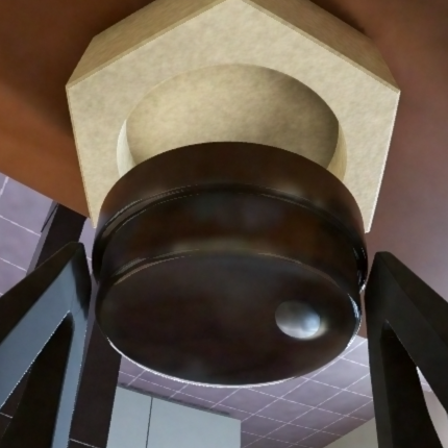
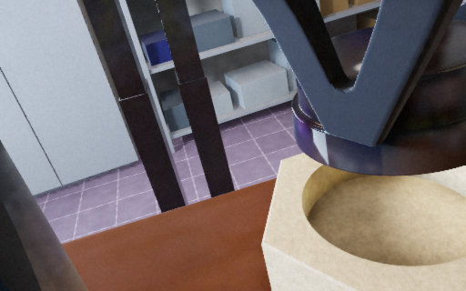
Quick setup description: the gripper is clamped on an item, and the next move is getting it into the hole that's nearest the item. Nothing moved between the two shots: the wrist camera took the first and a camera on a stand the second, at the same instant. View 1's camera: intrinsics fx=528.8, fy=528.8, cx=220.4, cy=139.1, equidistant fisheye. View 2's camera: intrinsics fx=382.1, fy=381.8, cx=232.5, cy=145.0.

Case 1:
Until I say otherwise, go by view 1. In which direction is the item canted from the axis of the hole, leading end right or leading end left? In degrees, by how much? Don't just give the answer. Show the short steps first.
Leading end at [230, 246]
20 mm back along its center line: [227, 319]
If it were straight, that would be at [228, 315]
The difference has a component of 1.0 px left
At about 4.85 px/mm, that's 1.0 / 4.85 = 0.2 mm
Its rear end leans asin(0.2 / 20) = 1° that way, so its leading end points right
Final answer: Right, 1°
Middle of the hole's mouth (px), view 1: [231, 167]
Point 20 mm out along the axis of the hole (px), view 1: [230, 217]
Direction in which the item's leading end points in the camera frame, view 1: [0.04, -0.61, 0.79]
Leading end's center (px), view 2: [393, 119]
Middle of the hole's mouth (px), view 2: [393, 194]
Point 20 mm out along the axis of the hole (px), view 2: [393, 146]
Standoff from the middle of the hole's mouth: 29.9 mm
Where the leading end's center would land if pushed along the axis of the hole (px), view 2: [392, 194]
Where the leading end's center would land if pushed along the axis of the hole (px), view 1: [231, 168]
